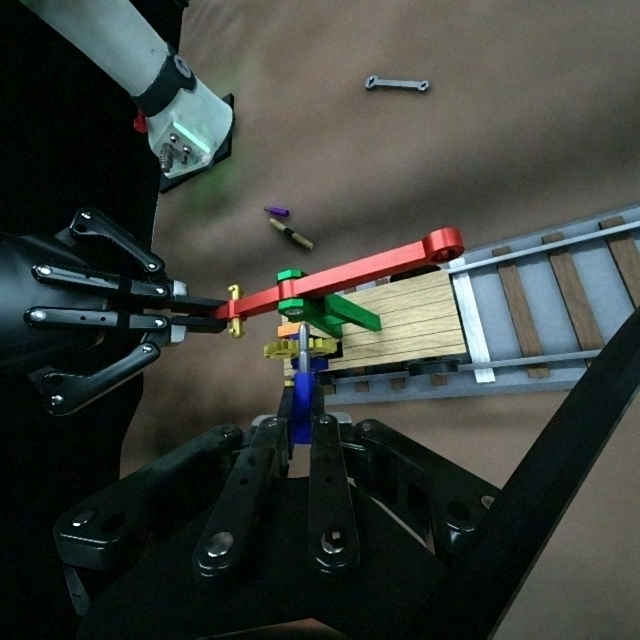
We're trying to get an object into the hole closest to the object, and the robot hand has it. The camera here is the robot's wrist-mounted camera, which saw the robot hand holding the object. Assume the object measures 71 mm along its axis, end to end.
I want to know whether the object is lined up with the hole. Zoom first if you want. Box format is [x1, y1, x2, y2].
[250, 270, 350, 370]
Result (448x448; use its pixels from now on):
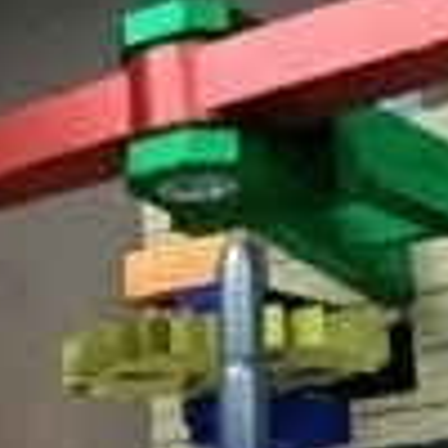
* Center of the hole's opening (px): (198, 187)
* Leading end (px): (239, 244)
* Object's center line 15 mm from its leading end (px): (241, 346)
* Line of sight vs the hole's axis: 72°
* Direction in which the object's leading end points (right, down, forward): [-0.03, -0.97, 0.25]
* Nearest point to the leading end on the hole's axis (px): (202, 251)
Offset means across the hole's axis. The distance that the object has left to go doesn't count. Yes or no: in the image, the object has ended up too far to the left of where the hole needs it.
No
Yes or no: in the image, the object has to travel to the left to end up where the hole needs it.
Yes
